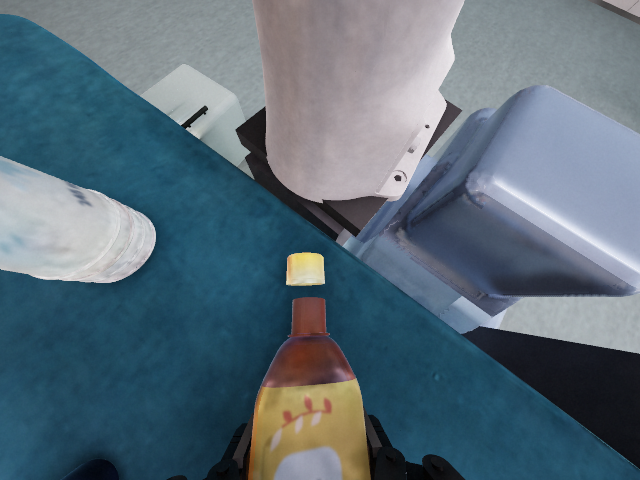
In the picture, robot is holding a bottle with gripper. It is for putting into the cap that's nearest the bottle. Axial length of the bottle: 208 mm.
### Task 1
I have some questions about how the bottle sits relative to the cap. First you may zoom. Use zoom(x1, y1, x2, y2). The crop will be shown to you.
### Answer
zoom(210, 270, 420, 480)
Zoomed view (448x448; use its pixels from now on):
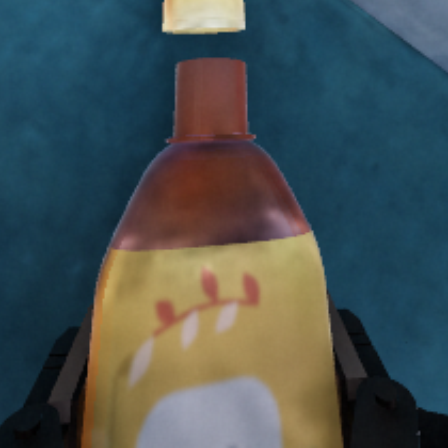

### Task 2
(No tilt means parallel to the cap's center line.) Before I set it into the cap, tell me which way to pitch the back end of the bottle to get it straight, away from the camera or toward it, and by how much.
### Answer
Away from the camera by 11°

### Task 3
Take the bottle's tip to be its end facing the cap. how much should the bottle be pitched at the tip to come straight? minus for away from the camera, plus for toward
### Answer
+11°
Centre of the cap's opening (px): [204, 30]
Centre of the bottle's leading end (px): [211, 64]
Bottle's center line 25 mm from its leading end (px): [212, 141]
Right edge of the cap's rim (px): [238, 29]
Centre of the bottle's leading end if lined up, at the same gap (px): [204, 64]
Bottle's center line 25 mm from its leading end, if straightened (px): [212, 140]
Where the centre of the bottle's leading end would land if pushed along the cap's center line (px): [210, 29]
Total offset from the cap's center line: 6.4 mm
